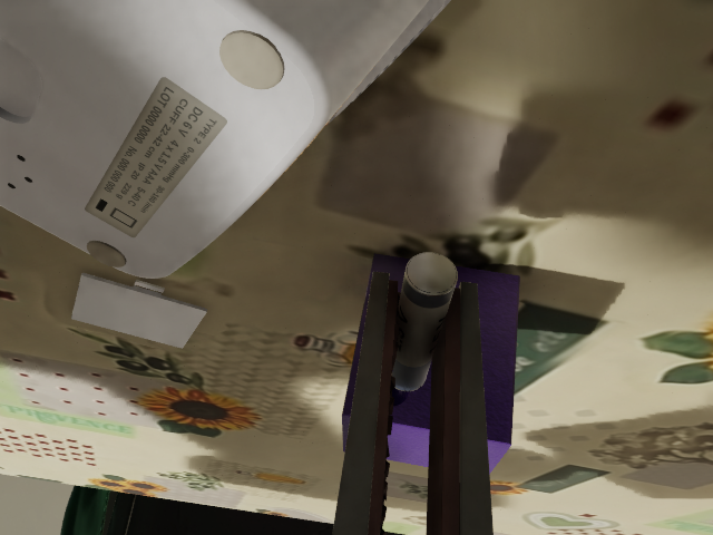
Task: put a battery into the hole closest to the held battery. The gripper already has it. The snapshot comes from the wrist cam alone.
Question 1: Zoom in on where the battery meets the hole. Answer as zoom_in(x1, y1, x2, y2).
zoom_in(290, 280, 500, 490)
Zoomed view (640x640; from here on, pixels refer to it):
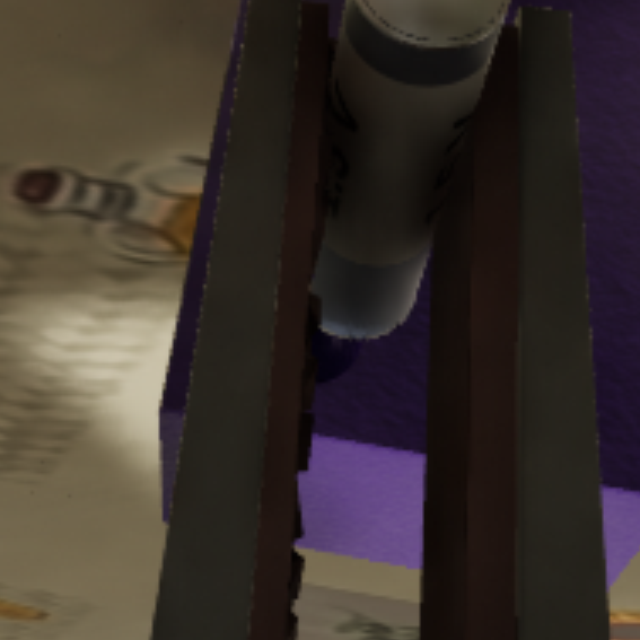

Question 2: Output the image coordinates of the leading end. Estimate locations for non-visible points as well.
(351, 290)

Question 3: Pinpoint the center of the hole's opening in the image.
(307, 330)

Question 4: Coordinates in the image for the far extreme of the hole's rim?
(316, 278)

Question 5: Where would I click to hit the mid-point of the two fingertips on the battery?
(391, 78)

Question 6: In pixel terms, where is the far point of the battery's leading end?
(360, 235)

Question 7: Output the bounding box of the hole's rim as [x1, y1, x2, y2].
[251, 278, 363, 384]

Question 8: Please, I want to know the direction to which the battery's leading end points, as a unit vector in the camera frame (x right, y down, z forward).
[-0.05, 0.59, 0.81]

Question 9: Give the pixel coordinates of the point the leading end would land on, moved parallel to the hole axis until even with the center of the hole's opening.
(328, 411)

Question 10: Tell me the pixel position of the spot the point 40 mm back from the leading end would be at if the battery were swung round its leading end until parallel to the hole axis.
(396, 52)

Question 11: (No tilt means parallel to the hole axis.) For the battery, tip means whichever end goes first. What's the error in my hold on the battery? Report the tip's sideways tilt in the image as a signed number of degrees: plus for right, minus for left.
-2°

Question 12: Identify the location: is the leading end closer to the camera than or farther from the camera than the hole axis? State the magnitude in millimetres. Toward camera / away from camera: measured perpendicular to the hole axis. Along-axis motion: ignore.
closer, 8 mm

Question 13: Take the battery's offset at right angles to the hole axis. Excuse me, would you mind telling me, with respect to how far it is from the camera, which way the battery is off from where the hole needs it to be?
Too near the camera

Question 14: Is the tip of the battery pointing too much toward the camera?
Yes

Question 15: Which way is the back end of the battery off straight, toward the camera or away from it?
Away from the camera, by 5°.
